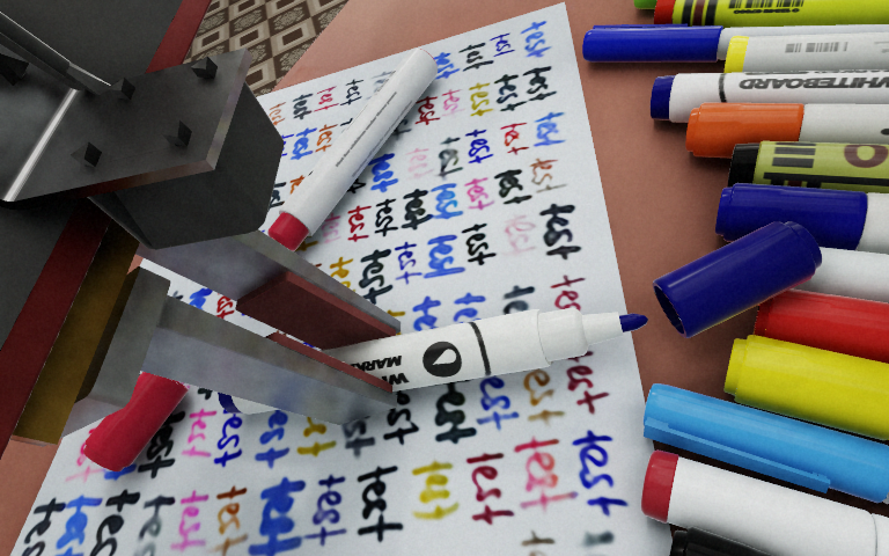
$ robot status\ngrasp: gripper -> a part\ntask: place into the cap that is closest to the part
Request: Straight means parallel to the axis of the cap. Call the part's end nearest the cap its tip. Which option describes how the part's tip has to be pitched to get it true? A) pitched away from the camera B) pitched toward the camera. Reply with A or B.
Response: A
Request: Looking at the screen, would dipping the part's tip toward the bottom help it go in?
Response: No
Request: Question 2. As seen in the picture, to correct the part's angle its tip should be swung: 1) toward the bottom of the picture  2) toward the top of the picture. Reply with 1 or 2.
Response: 2
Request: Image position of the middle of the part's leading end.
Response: [648, 319]
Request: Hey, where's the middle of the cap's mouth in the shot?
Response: [668, 309]
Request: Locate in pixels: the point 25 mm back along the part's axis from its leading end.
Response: [551, 336]
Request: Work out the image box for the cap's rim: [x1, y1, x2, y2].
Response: [654, 285, 683, 334]
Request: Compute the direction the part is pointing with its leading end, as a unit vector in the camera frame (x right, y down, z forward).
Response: [0.92, -0.21, -0.34]
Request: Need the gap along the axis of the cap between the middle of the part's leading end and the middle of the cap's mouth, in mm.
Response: 5
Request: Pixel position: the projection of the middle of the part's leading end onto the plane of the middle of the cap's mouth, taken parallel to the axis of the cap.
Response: [668, 309]
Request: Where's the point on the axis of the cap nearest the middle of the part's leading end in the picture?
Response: [649, 319]
